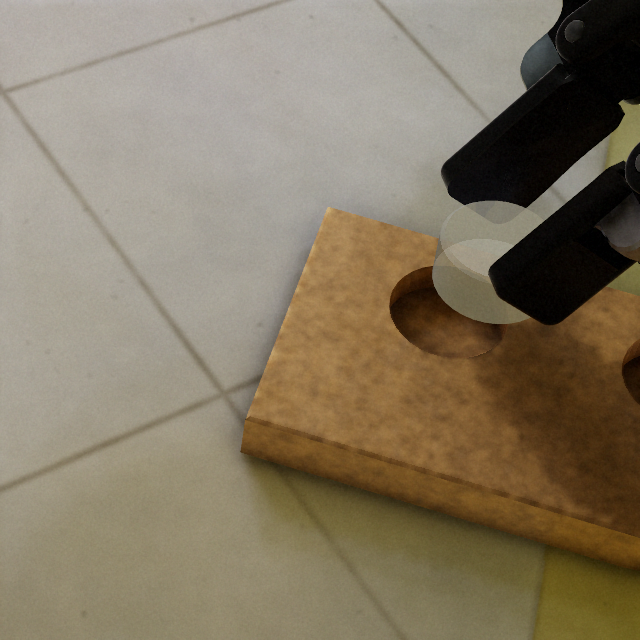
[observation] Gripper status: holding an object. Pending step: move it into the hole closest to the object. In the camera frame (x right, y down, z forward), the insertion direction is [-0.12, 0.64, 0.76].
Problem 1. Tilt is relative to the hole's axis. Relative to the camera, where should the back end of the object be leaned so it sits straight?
Toward the camera
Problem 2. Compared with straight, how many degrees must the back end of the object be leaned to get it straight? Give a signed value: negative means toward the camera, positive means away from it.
-3.0°
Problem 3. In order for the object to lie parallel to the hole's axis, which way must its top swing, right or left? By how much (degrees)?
right, 2.0°
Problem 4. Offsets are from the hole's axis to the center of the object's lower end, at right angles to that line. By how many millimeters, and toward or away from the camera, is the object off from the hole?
4 mm away from the camera.
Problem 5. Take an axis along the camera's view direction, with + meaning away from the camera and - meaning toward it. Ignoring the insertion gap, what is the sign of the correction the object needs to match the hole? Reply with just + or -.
-
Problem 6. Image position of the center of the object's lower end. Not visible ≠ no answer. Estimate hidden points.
(491, 280)
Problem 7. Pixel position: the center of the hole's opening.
(449, 311)
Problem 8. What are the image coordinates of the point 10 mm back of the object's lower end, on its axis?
(498, 249)
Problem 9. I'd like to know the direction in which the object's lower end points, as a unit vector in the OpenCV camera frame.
[-0.10, 0.68, 0.72]
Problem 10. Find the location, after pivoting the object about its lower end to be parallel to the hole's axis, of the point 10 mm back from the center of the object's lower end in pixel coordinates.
(499, 251)
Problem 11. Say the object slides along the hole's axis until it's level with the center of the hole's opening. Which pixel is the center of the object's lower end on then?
(483, 307)
